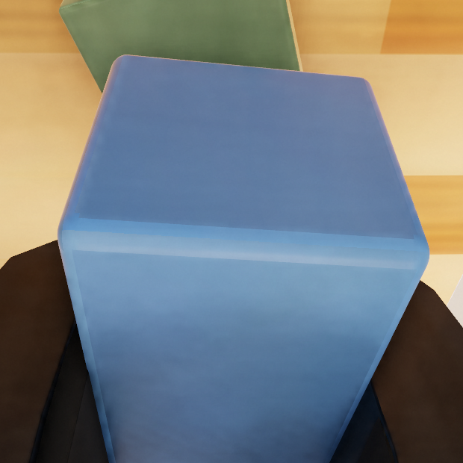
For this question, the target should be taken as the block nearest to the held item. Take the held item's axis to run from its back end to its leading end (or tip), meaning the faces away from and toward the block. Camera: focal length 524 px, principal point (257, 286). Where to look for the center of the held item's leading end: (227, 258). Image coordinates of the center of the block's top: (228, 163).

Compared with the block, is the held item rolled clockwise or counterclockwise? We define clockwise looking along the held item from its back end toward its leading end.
clockwise

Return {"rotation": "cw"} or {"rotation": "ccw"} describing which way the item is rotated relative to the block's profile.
{"rotation": "cw"}

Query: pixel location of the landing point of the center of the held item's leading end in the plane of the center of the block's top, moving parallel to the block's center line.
(227, 179)

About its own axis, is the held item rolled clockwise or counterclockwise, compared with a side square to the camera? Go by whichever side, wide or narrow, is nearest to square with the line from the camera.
clockwise

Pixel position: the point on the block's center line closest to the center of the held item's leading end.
(228, 243)

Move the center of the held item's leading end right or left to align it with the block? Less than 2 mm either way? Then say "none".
none

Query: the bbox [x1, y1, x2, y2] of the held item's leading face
[113, 47, 372, 374]

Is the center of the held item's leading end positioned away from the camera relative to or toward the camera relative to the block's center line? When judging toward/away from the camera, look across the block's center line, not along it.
away

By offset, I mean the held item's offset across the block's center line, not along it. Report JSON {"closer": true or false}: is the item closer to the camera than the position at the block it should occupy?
{"closer": false}

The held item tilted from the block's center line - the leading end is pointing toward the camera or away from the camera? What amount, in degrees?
4° away

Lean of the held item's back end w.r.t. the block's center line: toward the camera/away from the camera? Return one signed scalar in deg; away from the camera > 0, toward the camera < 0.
-4

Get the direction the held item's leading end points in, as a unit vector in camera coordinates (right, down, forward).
[-0.03, -0.72, 0.69]
